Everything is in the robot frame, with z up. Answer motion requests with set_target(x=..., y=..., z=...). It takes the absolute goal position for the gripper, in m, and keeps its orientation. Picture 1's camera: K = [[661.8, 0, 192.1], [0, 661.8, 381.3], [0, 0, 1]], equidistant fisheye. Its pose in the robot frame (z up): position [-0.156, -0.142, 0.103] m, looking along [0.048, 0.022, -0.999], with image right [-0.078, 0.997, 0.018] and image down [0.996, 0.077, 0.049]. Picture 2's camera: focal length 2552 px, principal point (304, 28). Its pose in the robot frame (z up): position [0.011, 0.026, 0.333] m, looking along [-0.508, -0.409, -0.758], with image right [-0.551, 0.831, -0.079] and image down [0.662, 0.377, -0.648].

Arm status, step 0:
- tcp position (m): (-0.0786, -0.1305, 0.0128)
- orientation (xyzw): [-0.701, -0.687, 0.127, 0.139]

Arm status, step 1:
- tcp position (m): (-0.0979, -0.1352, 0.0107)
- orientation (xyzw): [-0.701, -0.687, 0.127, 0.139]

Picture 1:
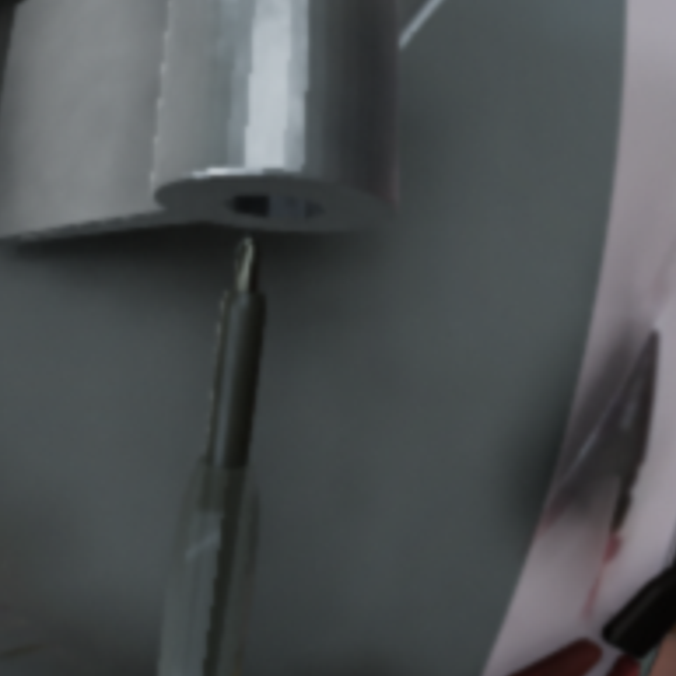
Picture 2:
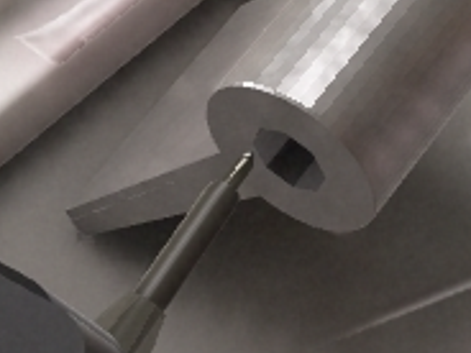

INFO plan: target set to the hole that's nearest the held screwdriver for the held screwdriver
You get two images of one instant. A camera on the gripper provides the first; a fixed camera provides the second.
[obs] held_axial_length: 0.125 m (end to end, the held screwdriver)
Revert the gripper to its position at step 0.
set_target(x=-0.0786, y=-0.1305, z=0.0128)

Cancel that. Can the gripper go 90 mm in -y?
set_target(x=-0.0979, y=-0.2252, z=0.0107)
